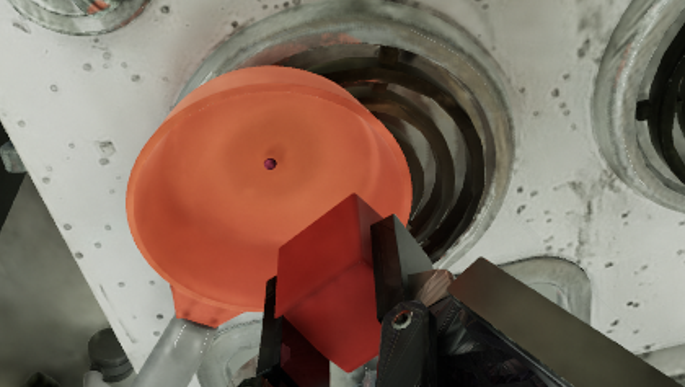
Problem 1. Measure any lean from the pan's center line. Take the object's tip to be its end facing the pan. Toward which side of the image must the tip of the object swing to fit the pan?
Left
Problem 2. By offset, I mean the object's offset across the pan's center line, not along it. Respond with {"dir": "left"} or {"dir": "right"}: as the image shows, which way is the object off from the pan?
{"dir": "right"}
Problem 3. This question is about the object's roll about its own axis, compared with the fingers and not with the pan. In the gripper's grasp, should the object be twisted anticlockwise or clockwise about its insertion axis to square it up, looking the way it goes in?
Clockwise
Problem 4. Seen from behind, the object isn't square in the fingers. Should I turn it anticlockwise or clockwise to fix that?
clockwise
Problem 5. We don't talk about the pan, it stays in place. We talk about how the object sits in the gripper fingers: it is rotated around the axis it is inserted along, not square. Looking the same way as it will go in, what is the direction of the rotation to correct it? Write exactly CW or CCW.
CW
